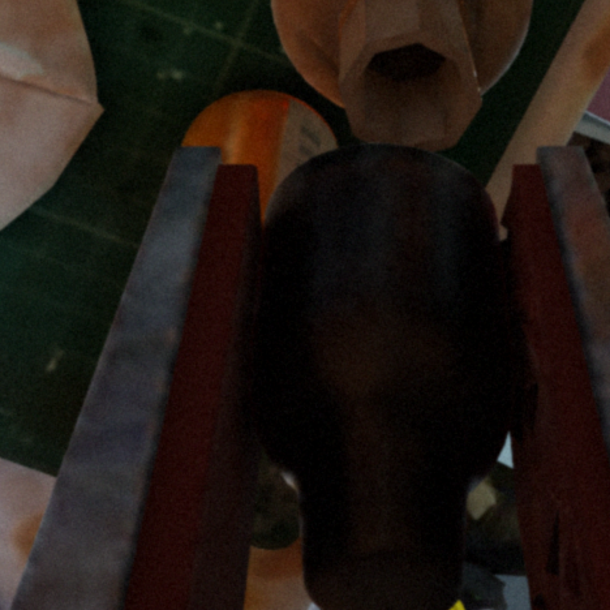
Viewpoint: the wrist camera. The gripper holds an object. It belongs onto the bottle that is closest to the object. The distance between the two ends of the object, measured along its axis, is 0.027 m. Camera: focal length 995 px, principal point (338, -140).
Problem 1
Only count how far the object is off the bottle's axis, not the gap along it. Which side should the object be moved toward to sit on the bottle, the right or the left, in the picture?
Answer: right
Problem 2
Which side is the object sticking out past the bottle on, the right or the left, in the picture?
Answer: left
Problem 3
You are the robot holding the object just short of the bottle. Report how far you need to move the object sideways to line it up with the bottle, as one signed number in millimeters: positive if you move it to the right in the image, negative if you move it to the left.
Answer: +3.5 mm
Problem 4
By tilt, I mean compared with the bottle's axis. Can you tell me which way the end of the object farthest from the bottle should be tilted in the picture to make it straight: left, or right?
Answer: Right
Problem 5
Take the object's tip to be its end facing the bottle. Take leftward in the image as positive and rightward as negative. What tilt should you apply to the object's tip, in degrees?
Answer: 1.7°
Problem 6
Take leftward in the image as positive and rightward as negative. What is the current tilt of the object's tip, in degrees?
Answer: -1.7°
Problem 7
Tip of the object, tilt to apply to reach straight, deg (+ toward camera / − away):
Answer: -15.0°
